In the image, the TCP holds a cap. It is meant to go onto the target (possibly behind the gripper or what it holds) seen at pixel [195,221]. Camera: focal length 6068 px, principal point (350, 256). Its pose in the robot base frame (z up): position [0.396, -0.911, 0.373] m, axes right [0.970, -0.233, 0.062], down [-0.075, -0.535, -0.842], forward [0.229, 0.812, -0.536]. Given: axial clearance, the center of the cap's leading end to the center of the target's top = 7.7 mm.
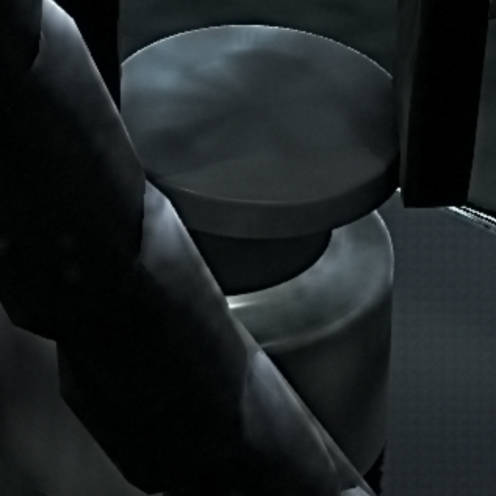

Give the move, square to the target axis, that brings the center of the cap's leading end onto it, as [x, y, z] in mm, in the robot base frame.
[-6.4, -1.3, 0.0]
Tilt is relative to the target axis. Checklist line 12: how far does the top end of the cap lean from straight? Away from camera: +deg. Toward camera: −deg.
-4°
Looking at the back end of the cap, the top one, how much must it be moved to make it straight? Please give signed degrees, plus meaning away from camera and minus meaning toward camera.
+4°
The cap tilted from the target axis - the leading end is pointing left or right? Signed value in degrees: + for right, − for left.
0
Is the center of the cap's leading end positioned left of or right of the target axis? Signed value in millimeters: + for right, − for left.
5.9
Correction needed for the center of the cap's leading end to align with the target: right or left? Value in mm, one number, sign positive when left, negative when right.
5.9
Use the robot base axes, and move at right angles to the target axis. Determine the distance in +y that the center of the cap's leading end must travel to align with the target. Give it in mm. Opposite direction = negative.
-1.3
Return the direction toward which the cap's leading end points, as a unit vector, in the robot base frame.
[0.02, 0.06, -1.00]
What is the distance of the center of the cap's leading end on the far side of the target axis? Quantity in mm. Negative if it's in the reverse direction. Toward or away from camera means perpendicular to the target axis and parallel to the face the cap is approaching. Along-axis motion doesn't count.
2.8
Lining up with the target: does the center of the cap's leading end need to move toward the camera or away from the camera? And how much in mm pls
2.8 mm toward
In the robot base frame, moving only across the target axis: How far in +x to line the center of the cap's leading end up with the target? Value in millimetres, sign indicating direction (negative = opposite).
-6.4
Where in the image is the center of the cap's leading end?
(253, 152)
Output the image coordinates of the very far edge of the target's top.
(200, 144)
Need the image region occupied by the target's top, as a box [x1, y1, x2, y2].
[49, 145, 340, 301]
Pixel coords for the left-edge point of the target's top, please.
(48, 212)
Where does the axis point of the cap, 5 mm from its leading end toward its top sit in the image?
(255, 115)
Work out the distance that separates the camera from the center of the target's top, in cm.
67.4 cm
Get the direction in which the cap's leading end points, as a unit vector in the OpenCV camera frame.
[-0.06, 0.81, 0.59]
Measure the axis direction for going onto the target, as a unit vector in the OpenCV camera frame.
[-0.06, 0.84, 0.54]
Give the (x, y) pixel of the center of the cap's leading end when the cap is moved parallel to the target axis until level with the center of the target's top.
(249, 211)
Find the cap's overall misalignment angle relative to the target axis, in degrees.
4
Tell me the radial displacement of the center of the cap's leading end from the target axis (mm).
6.6
